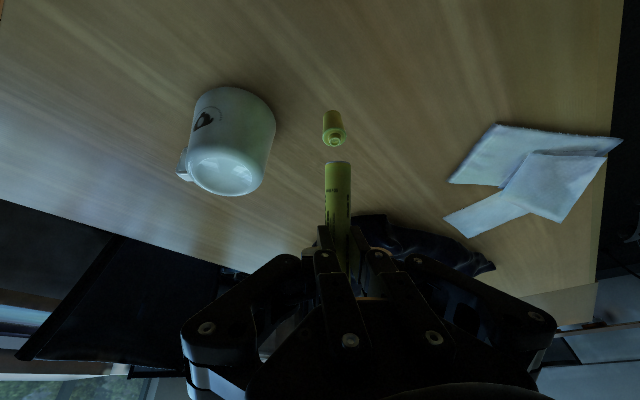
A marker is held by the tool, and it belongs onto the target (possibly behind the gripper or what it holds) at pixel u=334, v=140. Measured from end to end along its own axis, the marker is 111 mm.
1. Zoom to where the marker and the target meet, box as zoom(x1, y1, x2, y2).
zoom(290, 110, 390, 210)
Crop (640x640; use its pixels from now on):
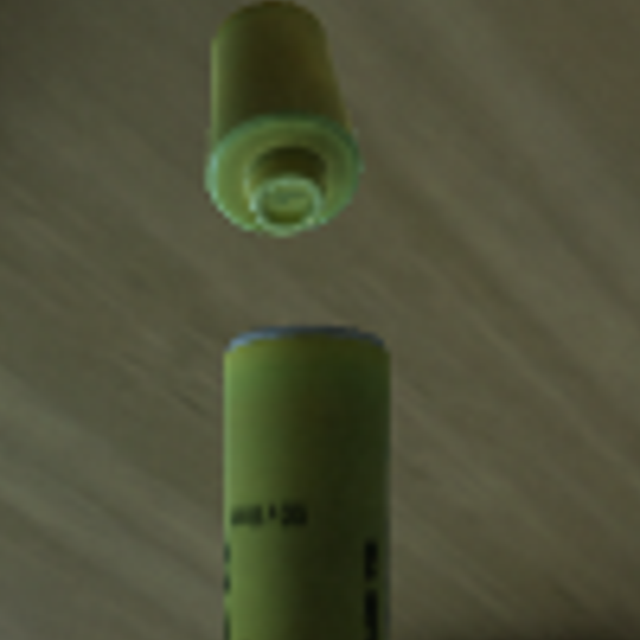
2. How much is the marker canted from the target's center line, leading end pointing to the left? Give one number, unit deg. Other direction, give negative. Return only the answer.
-7
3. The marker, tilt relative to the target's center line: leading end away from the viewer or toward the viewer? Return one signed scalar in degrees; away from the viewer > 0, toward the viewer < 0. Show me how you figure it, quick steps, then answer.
If it were straight, the marker would be seen about 46° from end-on
It's seen about 74° from end-on
Its rear end leans 74 - 46 = 28° away from the viewer, so its leading end points toward the viewer
Final answer: -28
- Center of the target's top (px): x=287, y=195
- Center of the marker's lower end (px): x=306, y=345
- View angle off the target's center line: 41°
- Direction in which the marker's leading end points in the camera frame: [0.01, -0.99, 0.13]
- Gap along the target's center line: 24.5 mm
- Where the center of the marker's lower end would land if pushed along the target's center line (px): x=287, y=197
